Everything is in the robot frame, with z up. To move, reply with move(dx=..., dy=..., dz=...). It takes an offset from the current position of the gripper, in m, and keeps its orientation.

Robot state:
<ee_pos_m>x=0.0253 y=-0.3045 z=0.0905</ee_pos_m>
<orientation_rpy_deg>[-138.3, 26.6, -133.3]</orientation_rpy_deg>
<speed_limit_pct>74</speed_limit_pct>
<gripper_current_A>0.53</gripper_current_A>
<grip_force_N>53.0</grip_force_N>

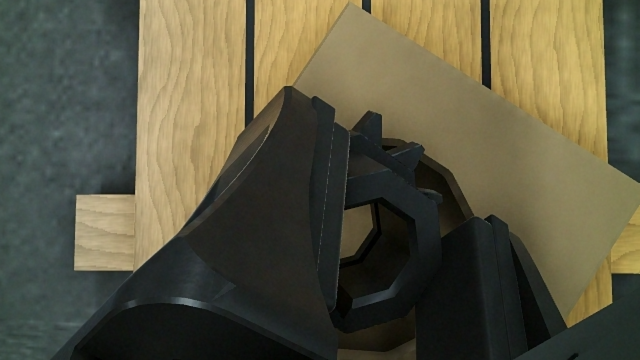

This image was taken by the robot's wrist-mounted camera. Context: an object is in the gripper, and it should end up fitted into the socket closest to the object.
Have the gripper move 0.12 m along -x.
move(dx=-0.1200, dy=0.0000, dz=0.0000)
